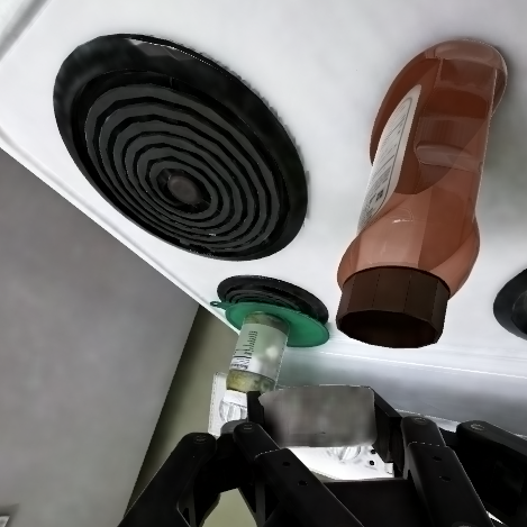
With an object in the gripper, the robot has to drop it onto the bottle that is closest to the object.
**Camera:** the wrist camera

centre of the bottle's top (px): (384, 331)
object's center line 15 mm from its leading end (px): (316, 427)
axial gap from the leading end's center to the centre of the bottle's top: 40.8 mm
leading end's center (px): (313, 395)
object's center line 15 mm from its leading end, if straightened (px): (305, 425)
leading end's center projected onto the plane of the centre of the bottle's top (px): (332, 320)
